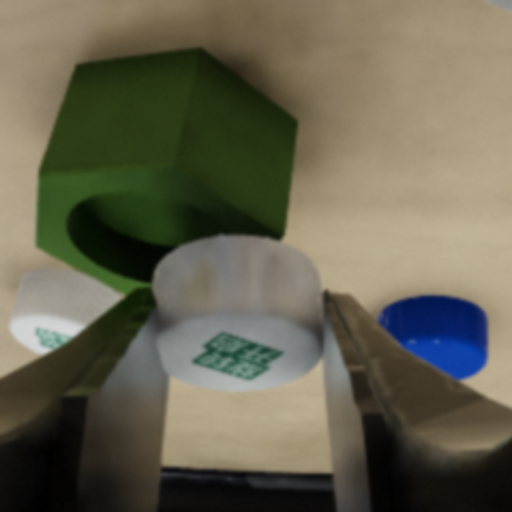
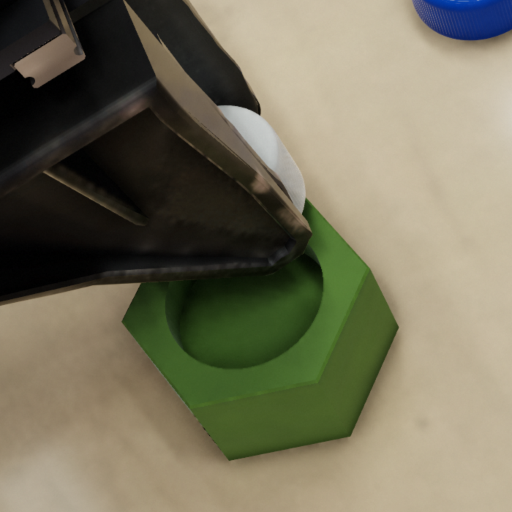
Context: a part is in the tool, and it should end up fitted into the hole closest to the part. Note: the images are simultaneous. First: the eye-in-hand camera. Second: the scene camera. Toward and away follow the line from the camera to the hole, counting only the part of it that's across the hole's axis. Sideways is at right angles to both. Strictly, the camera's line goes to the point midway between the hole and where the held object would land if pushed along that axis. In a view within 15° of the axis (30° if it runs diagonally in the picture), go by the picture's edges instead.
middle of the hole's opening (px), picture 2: (243, 294)
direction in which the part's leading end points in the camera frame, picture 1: [-0.03, -0.77, 0.64]
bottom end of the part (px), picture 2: (233, 210)
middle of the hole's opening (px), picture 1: (151, 242)
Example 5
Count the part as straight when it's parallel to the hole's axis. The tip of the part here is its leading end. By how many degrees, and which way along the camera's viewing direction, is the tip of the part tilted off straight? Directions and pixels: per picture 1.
5° away from the camera
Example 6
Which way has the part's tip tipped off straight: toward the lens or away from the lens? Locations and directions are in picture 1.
Away from the lens, by 5°.
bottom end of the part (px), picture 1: (237, 282)
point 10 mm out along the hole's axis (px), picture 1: (140, 291)
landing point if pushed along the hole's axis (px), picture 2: (238, 219)
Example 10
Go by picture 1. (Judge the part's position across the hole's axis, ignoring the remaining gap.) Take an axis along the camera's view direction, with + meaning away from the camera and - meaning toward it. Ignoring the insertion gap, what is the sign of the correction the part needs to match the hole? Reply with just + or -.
-
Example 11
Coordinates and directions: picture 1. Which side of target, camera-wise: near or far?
Far.
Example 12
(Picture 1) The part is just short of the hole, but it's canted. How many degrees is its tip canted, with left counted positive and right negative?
+7°
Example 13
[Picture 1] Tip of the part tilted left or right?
Left
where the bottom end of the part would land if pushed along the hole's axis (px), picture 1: (239, 265)
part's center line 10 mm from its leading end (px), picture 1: (237, 330)
